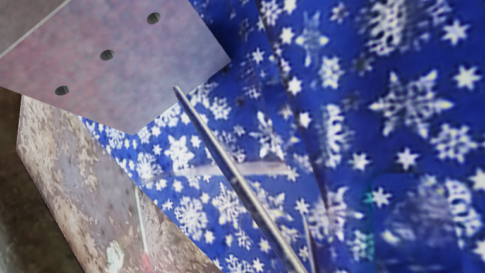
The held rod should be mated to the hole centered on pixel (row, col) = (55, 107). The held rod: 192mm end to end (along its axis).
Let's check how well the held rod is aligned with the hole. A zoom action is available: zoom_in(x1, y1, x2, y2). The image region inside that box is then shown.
zoom_in(60, 0, 240, 180)
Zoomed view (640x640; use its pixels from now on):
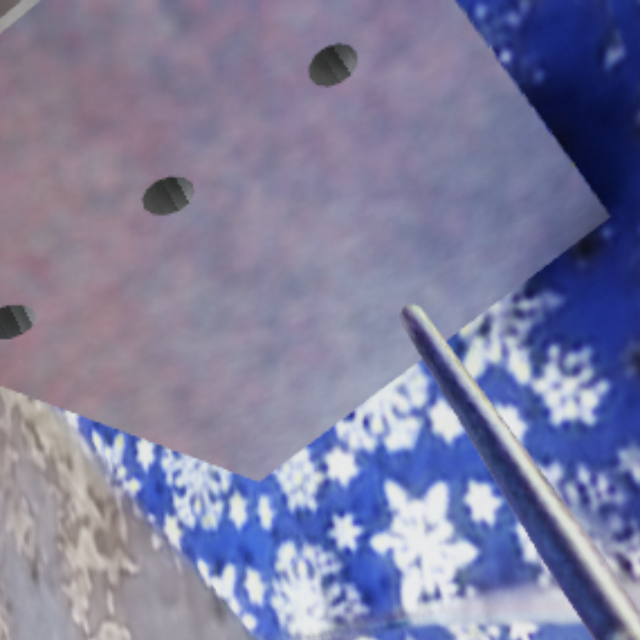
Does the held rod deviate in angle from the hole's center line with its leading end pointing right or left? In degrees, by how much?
left, 2°
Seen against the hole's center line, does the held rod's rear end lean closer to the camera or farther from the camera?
farther
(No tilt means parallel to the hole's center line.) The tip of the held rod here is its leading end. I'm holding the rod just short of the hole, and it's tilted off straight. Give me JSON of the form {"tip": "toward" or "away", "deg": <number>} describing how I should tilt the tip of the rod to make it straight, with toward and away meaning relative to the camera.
{"tip": "away", "deg": 4}
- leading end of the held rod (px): (404, 305)
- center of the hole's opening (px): (168, 196)
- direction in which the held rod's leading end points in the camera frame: [-0.55, -0.80, 0.25]
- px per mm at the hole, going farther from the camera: 7.1
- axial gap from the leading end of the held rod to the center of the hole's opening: 23.6 mm
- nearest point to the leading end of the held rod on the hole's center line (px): (269, 374)
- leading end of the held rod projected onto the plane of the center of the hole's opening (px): (297, 134)
